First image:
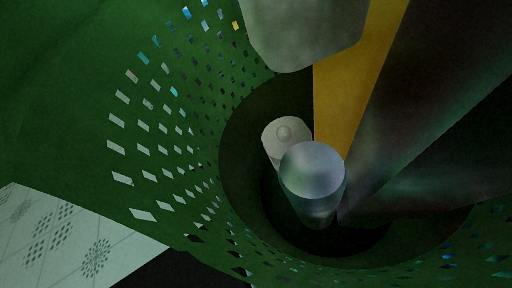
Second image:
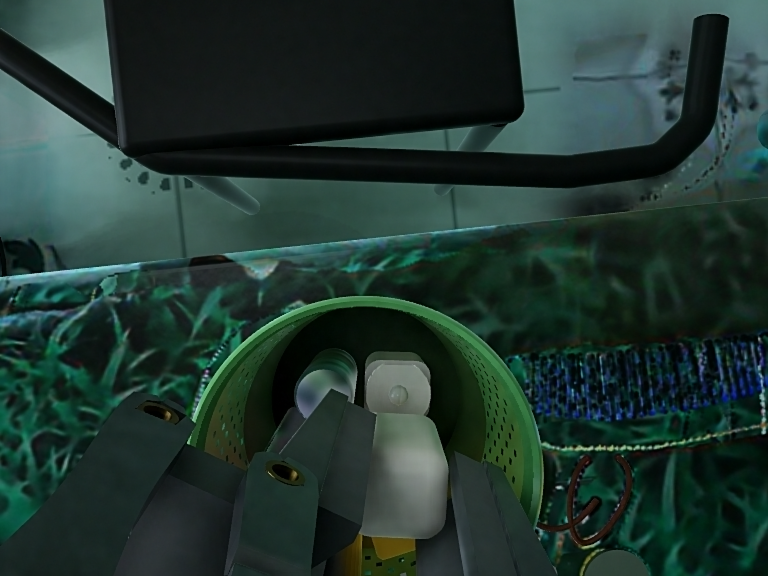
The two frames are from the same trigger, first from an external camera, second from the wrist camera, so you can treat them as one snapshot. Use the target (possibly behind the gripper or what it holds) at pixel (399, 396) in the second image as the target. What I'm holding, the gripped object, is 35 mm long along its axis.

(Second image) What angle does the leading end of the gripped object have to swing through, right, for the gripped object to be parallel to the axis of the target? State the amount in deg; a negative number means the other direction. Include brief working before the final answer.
Leading end at (395, 450)
30 mm back along its center line: (397, 488)
If it were straight, that would be at (400, 484)
The difference has a component of 2.9 px left
At about 4.55 px/mm, that's 2.9 / 4.55 = 0.6 mm
Its tail end leans asin(0.6 / 30) = 1° that way, so its leading end points right
=> -1
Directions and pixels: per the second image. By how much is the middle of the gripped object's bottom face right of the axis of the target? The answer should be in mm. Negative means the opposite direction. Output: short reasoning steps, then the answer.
Leading end at (395, 450), target at (399, 396)
Gap along the axis ≈ 30.8 mm
Pushed straight on, it lands at (391, 426)
Its miss has a component of 7.8 px left
Scale that way ≈ 3.24 px/mm
Offset = 7.8 / 3.24 = 2.4 mm
=> -2.4
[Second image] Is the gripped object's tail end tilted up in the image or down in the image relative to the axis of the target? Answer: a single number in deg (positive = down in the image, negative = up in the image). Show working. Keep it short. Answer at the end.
Leading end at (395, 450)
30 mm back along its center line: (397, 488)
If it were straight, that would be at (400, 484)
The difference has a component of 4.6 px down in the image
At about 4.55 px/mm, that's 4.6 / 4.55 = 1.0 mm
Its tail end leans asin(1.0 / 30) = 2° that way, so its leading end points up in the image
=> +2
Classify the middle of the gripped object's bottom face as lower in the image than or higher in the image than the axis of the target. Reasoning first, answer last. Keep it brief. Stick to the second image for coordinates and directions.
Leading end at (395, 450), target at (399, 396)
Gap along the axis ≈ 30.8 mm
Pushed straight on, it lands at (391, 426)
Its miss has a component of 29.5 px down in the image
Scale that way ≈ 3.24 px/mm
Offset = 29.5 / 3.24 = 9.1 mm
=> lower
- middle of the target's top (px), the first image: (282, 128)
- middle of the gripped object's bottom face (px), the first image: (299, 36)
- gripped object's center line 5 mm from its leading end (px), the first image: (297, 11)
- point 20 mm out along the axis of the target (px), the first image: (270, 87)
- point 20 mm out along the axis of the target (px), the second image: (402, 408)
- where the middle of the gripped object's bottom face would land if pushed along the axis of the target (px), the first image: (307, 121)
